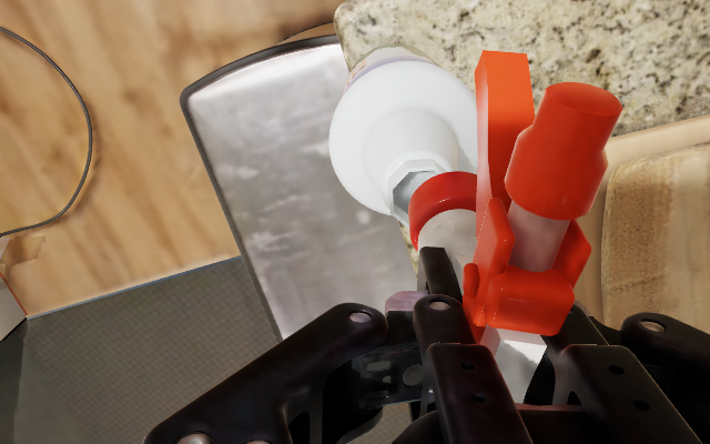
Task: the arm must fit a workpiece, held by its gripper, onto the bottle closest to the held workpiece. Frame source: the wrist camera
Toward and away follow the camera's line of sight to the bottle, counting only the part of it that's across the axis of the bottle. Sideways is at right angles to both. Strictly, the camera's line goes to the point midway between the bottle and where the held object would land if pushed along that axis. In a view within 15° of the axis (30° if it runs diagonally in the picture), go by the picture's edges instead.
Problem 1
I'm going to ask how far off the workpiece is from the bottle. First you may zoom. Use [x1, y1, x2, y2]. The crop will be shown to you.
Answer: [300, 60, 620, 380]
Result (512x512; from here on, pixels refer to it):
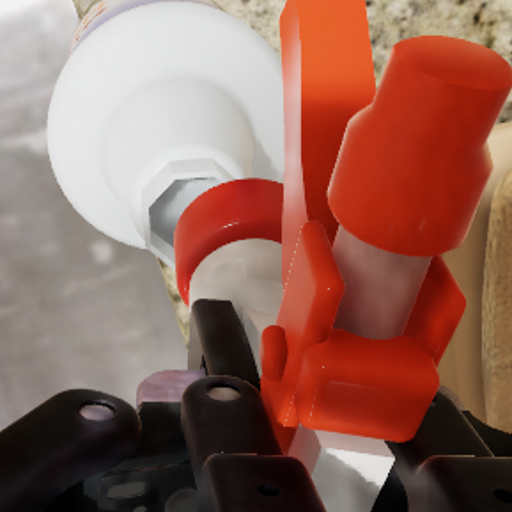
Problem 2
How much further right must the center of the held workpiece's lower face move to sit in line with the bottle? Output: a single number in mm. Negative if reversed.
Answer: -10
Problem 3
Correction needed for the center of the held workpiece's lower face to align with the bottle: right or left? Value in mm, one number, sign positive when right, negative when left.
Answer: -10
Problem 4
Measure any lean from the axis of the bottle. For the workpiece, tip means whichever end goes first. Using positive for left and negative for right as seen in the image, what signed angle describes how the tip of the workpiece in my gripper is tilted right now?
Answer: -6°
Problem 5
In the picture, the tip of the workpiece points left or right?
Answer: right
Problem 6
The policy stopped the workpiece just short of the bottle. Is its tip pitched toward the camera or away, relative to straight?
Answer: Its tip is pitched toward the camera.
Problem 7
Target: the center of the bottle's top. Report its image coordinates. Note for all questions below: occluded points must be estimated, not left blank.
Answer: [196, 222]
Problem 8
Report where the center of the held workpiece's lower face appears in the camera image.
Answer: [245, 239]
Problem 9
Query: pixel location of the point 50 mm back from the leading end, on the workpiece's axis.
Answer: [274, 400]
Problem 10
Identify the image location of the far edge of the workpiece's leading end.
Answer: [264, 291]
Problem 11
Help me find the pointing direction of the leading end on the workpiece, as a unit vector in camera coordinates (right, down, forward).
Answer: [0.04, -0.61, 0.79]
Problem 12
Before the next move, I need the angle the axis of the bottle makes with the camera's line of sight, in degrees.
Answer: 21°
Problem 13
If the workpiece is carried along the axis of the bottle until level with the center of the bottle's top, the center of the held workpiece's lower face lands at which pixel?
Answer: [237, 219]
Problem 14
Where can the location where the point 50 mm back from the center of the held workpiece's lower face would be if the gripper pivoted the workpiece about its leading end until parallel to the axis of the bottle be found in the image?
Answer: [287, 342]
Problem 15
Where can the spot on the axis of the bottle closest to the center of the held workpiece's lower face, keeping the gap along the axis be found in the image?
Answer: [202, 242]
